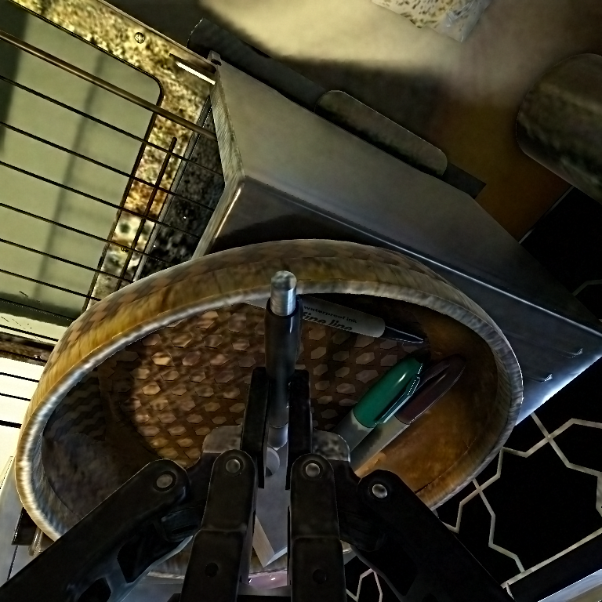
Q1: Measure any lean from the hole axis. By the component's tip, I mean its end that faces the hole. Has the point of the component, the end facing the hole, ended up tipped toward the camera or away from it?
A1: Away from it
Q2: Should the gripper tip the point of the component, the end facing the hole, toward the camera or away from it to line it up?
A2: Toward the camera
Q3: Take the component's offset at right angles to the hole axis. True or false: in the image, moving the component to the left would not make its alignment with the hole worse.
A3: True
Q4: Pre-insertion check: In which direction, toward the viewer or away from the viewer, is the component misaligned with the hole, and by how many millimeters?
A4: Away from the viewer, 5.6 mm
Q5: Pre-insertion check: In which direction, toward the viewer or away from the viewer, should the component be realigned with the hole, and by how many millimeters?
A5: Toward the viewer, 5.6 mm
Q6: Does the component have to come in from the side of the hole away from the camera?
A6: Yes
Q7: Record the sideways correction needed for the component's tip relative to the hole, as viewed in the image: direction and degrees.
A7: Left, 5.2°
